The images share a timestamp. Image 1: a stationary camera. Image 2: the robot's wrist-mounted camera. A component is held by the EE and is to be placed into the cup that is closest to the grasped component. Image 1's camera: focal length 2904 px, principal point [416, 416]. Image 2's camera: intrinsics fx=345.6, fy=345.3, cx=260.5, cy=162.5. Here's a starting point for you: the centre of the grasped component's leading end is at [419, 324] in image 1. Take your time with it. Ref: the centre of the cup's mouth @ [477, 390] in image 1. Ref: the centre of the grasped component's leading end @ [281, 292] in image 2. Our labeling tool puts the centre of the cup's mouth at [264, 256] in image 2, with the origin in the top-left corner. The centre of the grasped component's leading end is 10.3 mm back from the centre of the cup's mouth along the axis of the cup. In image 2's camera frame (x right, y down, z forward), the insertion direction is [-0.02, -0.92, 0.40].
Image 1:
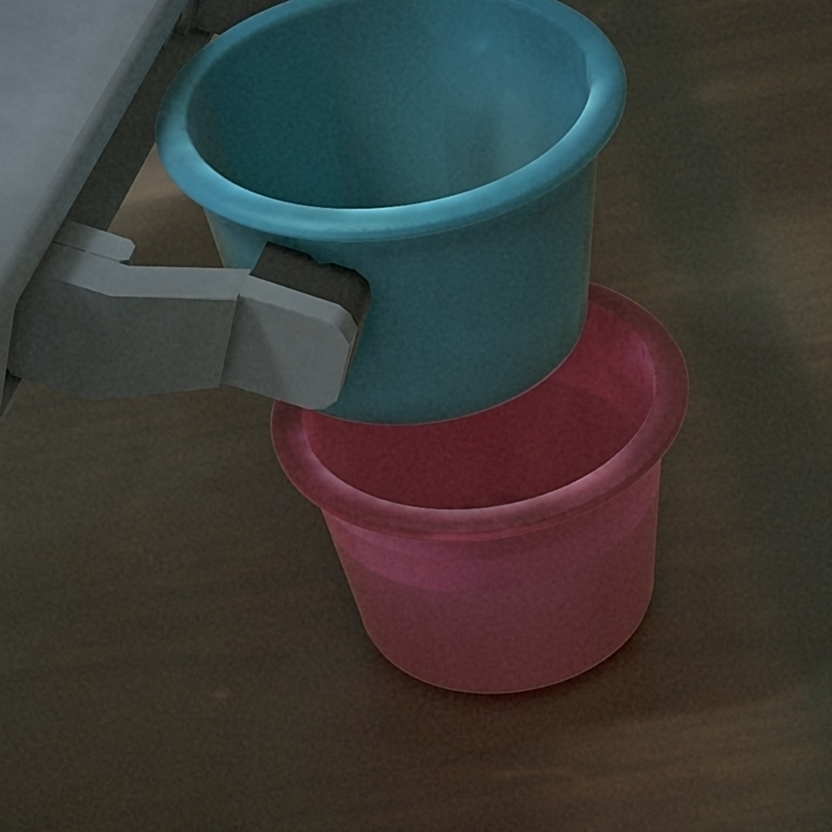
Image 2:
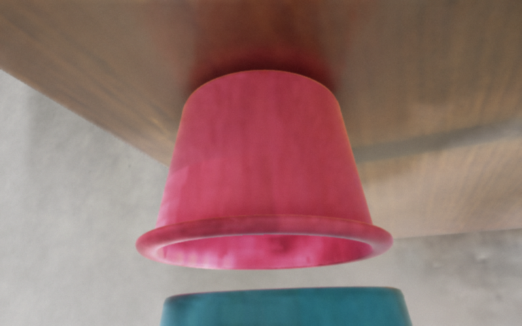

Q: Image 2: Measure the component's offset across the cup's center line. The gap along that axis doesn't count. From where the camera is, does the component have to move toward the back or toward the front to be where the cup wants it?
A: back
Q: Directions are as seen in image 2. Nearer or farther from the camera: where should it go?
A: farther
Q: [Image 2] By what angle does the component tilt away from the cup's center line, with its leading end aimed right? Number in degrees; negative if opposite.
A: -1
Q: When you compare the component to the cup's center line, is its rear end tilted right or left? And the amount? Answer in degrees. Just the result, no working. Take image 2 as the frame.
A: Right, 1°
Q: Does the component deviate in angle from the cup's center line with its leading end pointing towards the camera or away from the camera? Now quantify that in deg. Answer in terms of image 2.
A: Towards, 1°
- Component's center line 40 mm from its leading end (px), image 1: [392, 122]
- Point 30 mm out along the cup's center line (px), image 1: [455, 246]
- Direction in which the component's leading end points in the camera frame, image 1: [0.11, 0.78, 0.61]
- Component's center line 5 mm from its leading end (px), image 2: [282, 314]
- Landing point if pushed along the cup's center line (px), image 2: [279, 250]
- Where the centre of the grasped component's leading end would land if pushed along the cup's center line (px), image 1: [427, 372]
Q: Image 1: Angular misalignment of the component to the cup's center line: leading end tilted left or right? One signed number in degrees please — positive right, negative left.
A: -1
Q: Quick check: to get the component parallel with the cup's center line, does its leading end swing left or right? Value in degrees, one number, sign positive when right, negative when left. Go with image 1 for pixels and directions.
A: 1
